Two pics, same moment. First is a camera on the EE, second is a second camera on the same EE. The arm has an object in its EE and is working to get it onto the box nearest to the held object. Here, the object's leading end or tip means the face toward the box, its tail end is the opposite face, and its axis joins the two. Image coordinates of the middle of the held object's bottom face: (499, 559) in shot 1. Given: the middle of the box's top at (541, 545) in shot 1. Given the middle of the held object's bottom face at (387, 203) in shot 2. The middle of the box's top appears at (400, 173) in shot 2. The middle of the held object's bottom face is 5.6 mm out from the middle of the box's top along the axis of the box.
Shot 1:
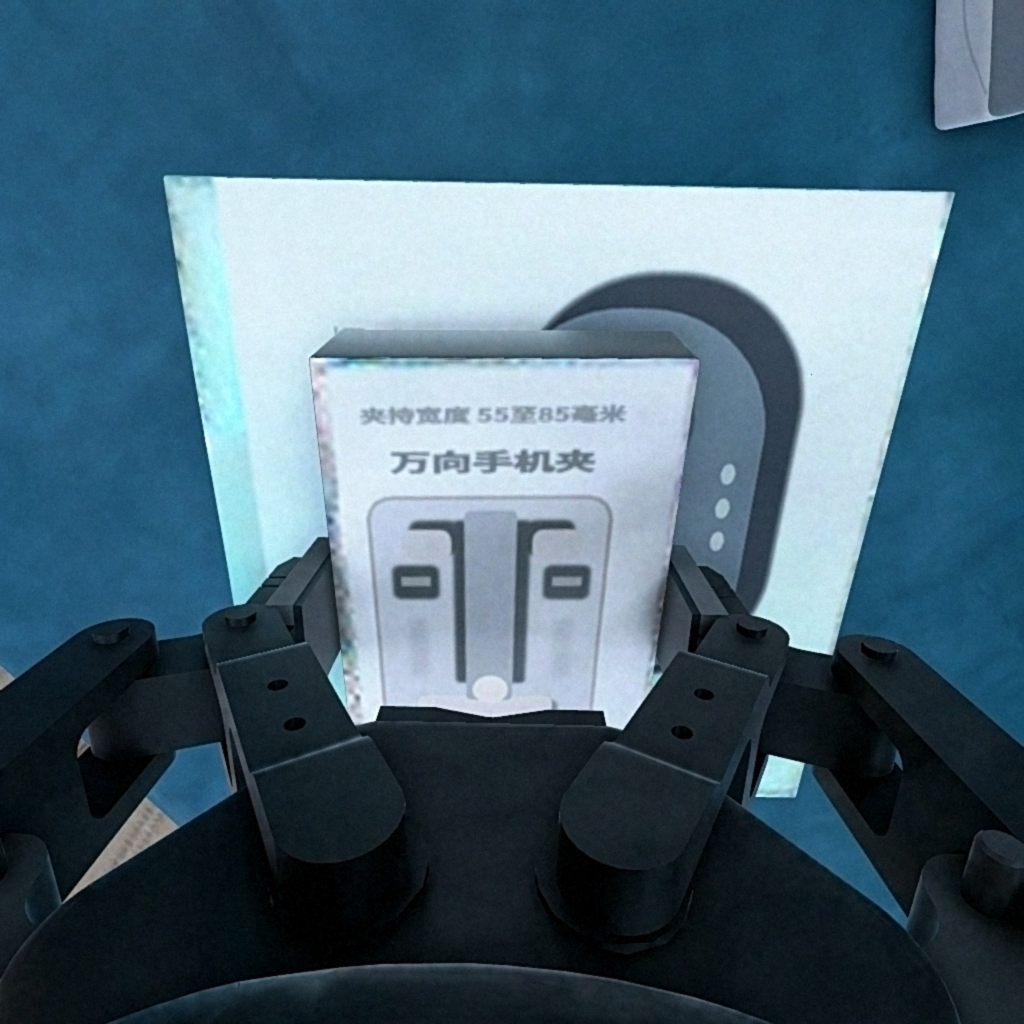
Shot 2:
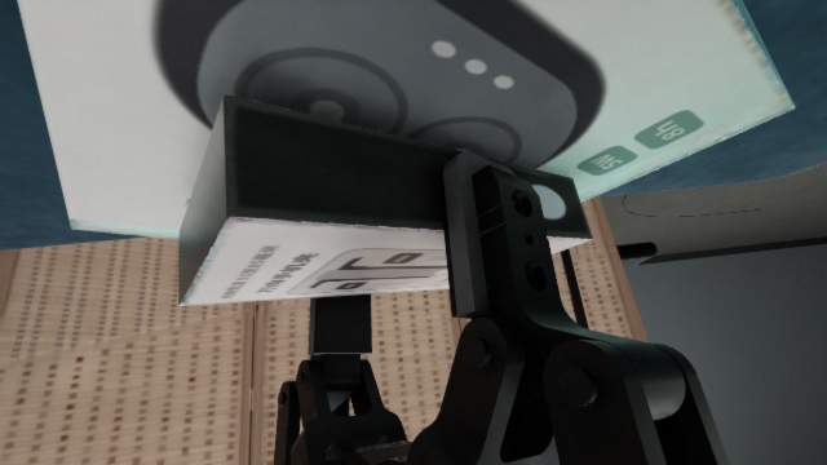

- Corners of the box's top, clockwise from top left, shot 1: (157, 170), (958, 189), (801, 800), (260, 786)
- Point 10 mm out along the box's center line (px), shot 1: (542, 564)
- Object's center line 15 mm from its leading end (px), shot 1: (497, 594)
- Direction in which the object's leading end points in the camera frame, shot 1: [0.01, -0.46, 0.89]
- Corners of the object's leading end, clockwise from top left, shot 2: (224, 91), (575, 177), (444, 242), (174, 233)
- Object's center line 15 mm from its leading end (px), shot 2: (395, 247)
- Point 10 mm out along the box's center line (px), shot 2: (404, 203)
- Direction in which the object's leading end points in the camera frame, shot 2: [-0.18, -0.94, 0.29]
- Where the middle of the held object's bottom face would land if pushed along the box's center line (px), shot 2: (386, 188)
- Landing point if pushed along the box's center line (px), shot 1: (500, 549)

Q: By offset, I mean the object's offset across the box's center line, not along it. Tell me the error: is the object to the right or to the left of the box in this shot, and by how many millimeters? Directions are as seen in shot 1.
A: To the left, 10.4 millimeters

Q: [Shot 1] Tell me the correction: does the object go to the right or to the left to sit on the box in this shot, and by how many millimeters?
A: To the right, 10.4 millimeters

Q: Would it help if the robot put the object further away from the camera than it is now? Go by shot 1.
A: No

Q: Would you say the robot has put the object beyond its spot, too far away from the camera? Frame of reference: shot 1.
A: Yes

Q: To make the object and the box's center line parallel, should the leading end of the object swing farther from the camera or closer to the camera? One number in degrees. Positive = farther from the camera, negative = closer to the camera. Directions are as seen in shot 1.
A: 4.6

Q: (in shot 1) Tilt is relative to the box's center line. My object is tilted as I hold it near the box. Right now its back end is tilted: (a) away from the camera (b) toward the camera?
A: a
